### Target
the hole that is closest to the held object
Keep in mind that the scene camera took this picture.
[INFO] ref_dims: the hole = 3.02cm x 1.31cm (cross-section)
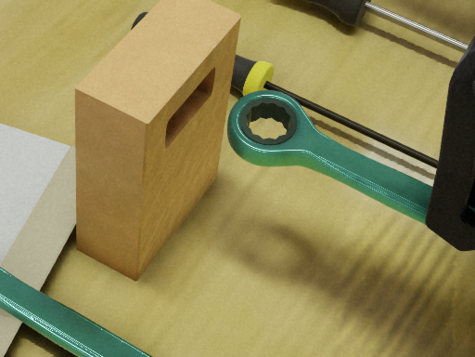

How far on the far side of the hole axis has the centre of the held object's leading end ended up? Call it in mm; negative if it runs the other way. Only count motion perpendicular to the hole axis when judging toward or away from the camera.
+9.4
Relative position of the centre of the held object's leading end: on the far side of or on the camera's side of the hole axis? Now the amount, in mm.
far side, 9.4 mm
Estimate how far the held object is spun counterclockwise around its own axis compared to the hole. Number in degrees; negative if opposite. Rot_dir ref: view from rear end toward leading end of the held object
+7.7
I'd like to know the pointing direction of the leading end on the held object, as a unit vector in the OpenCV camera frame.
[-0.87, -0.43, 0.22]
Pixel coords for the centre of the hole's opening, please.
[190, 107]
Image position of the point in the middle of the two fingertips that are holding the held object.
[450, 221]
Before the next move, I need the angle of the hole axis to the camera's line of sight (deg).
72.6 deg
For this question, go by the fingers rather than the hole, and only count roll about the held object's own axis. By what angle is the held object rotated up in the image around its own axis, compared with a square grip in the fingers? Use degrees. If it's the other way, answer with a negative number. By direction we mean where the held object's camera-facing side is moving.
-7.9
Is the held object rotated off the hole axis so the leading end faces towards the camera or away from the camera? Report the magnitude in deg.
towards, 0.4 deg
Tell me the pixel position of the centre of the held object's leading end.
[232, 111]
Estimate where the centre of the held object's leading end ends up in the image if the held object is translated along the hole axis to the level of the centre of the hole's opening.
[204, 98]
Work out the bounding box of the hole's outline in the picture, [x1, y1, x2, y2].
[164, 64, 216, 151]
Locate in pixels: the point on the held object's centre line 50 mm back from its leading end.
[374, 179]
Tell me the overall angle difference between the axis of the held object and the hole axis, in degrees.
0.4 deg
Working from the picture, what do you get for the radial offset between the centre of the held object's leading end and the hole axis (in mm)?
10.4 mm
